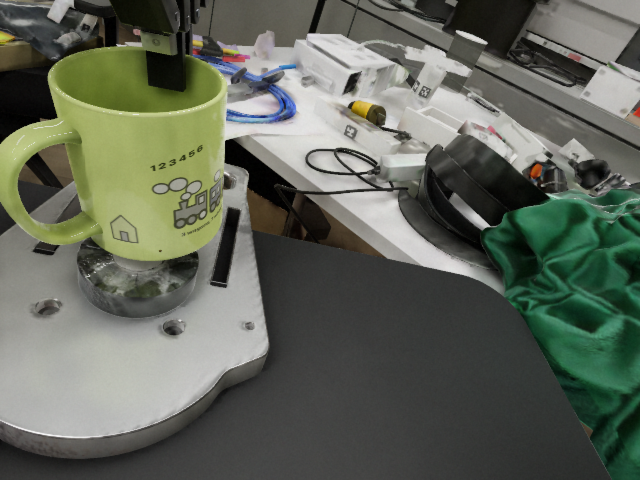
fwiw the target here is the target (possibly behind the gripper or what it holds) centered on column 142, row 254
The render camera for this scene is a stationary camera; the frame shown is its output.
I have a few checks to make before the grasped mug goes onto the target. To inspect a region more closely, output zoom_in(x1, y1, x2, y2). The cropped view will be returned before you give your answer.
zoom_in(10, 10, 350, 350)
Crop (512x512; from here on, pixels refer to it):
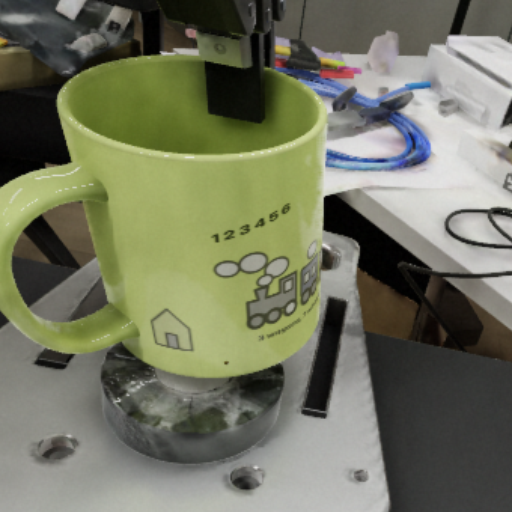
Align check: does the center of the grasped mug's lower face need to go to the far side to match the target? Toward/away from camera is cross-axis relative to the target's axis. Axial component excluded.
no
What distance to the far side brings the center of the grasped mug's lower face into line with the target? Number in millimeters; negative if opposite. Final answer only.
-25.8
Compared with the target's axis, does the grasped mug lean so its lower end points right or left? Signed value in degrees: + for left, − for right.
-8
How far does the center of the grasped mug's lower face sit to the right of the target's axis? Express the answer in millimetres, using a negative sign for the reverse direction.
7.3
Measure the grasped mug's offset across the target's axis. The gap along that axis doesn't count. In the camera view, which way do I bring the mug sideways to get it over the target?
To the left
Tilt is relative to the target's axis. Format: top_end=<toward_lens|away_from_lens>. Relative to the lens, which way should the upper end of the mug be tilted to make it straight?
top_end=away_from_lens
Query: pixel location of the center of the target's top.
[198, 368]
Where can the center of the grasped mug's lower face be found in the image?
[222, 312]
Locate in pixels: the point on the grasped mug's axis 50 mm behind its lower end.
[212, 214]
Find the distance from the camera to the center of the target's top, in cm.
29.0 cm
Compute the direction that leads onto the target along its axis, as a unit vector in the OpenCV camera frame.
[-0.30, 0.76, 0.58]
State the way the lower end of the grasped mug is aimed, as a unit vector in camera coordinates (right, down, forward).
[-0.17, 0.74, 0.65]
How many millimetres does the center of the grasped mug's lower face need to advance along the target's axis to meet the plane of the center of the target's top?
10.5 mm
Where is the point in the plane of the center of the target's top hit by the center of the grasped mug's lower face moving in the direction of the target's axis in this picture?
[220, 331]
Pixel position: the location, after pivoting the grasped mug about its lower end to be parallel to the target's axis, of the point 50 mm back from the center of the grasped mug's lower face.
[231, 213]
